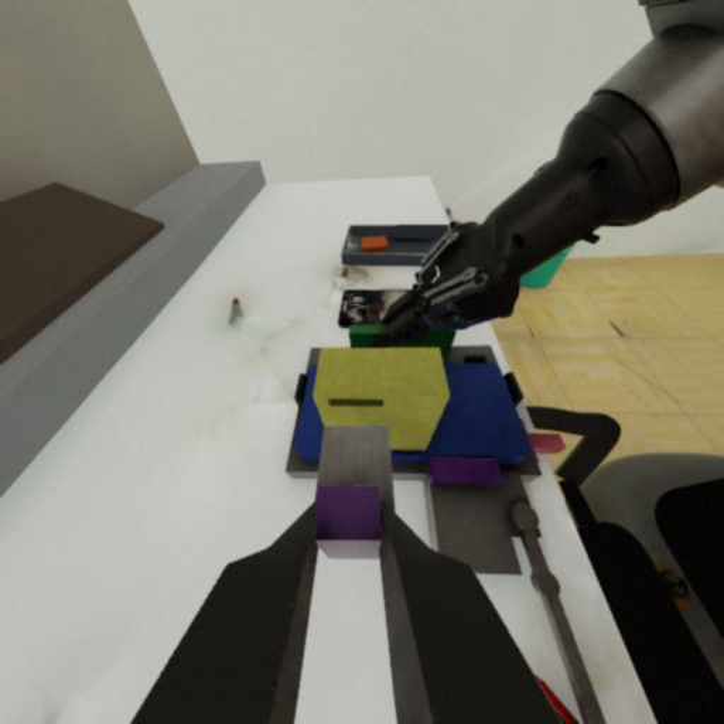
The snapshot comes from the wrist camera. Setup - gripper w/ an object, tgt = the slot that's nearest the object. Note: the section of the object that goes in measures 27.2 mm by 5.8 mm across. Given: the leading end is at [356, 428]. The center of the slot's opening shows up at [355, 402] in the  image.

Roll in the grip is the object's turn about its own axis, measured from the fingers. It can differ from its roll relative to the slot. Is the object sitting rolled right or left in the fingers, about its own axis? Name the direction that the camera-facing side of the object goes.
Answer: Left
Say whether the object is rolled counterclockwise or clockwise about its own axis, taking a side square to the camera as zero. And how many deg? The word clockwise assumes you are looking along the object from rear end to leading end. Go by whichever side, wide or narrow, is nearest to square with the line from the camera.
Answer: Counterclockwise, 4°
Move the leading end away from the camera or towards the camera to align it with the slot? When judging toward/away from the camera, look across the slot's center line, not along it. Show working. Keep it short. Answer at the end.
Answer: Leading end at [356, 428], slot at [355, 402]
Gap along the axis ≈ 20.3 mm
Pushed straight in, it lands at [358, 388]
Its miss has a component of 14.4 px towards the camera
Scale that way ≈ 1.04 px/mm
Offset = 14.4 / 1.04 = 13.8 mm
=> Away
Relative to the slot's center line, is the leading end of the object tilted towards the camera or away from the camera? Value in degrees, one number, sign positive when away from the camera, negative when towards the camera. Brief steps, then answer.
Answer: If it were straight, the object would be seen about 66° from end-on
It's seen about 60° from end-on
Its rear end leans 66 - 60 = 6° towards the camera, so its leading end points away from the camera
=> 6
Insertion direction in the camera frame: [0.03, -0.78, 0.63]
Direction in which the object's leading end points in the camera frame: [0.01, -0.71, 0.70]
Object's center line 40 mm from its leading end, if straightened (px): [351, 543]
